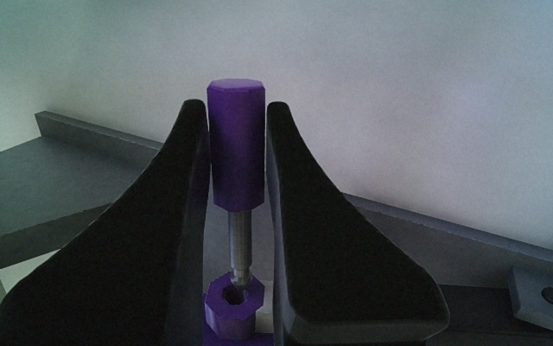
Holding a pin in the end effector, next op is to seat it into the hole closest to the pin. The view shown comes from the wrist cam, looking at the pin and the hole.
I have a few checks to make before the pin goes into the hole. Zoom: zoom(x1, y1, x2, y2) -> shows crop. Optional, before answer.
zoom(180, 220, 290, 330)
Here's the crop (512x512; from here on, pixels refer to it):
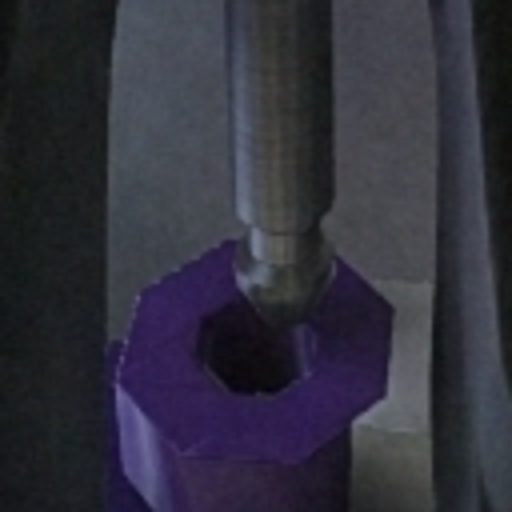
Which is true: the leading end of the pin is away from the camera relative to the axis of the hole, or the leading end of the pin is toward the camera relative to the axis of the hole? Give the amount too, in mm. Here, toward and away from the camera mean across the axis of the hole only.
away, 0.2 mm
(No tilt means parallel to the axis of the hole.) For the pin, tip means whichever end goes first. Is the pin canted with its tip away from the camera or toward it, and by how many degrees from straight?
Tip toward the camera, 4°
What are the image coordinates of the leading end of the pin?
[286, 311]
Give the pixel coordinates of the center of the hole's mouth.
[260, 344]
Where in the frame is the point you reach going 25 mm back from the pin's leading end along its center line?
[279, 56]
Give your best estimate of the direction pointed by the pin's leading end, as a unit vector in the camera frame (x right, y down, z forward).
[-0.03, 0.90, 0.43]
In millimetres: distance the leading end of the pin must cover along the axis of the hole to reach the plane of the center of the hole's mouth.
3.5 mm
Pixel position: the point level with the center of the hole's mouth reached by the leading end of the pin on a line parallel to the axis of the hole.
[286, 340]
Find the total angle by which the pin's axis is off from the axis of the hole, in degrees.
4°
